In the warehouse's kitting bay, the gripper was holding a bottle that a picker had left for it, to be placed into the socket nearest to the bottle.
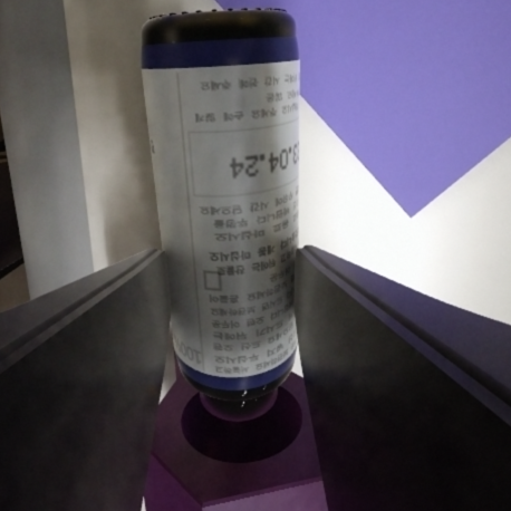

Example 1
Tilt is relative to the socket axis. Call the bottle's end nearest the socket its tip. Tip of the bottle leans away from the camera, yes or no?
Yes

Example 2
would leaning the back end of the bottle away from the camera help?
yes

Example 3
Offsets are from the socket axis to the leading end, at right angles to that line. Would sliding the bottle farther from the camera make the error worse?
No

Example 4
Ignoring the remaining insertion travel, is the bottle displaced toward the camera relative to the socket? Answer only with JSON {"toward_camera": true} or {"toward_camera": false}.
{"toward_camera": true}
